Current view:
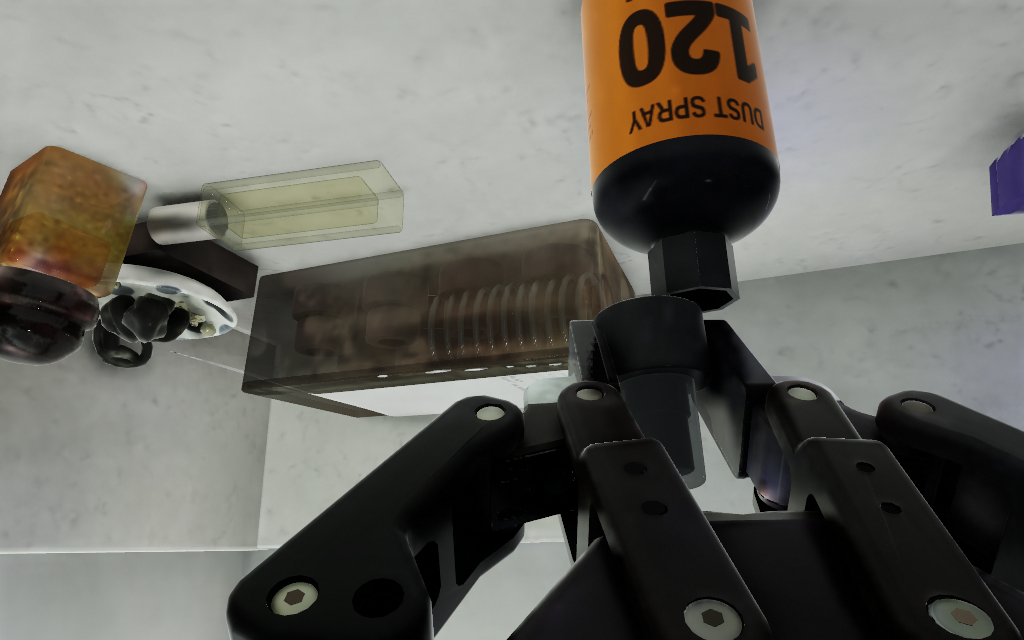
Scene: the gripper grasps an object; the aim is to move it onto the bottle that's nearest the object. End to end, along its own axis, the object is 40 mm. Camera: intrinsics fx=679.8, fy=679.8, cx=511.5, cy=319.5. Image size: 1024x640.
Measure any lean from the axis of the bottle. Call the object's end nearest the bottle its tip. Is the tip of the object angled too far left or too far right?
Too far left
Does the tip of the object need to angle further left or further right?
Further right
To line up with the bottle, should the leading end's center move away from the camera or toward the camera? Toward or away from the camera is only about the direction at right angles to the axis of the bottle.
away
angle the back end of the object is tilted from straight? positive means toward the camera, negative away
+5.3°
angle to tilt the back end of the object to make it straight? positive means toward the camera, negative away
-5.3°
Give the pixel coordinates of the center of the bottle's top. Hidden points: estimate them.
[695, 301]
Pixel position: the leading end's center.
[646, 318]
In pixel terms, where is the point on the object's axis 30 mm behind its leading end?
[661, 440]
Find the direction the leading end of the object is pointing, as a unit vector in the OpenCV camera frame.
[-0.03, -0.91, 0.41]
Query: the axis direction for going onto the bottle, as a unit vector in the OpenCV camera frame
[-0.02, -0.95, 0.32]
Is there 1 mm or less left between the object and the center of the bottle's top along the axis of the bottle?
no
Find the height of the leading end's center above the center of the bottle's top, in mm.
5 mm
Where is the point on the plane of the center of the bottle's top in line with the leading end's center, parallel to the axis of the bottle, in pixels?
[644, 300]
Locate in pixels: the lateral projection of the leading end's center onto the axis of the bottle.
[697, 319]
